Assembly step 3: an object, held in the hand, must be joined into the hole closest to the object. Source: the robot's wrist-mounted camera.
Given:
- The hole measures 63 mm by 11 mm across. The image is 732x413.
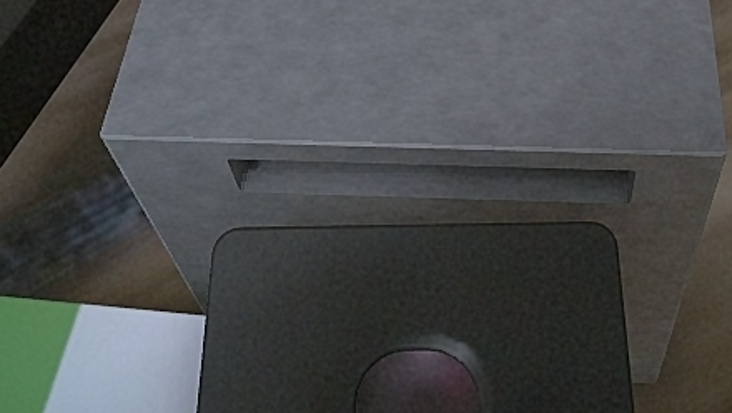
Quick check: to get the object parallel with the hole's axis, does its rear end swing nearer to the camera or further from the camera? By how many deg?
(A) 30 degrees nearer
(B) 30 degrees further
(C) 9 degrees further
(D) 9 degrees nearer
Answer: D
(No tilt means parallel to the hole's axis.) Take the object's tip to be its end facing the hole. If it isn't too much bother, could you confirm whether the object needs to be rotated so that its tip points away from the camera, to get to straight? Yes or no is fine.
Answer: Yes
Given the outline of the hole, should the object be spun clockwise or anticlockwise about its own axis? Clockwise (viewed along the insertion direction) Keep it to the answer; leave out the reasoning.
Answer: Anticlockwise
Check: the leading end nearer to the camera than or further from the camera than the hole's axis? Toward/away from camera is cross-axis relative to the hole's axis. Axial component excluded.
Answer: Further
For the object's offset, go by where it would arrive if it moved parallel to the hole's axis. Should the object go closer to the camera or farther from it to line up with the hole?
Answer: Closer
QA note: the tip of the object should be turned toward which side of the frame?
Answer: Right
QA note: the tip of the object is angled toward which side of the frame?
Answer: Left
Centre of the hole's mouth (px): [431, 181]
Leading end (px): [416, 231]
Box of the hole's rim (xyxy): [226, 158, 636, 203]
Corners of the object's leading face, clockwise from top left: [219, 226], [610, 219], [601, 236], [228, 242]
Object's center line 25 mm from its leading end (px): [417, 406]
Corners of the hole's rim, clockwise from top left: [226, 158], [636, 170], [630, 203], [240, 192]
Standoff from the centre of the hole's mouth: 6.9 mm
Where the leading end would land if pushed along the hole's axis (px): [420, 190]
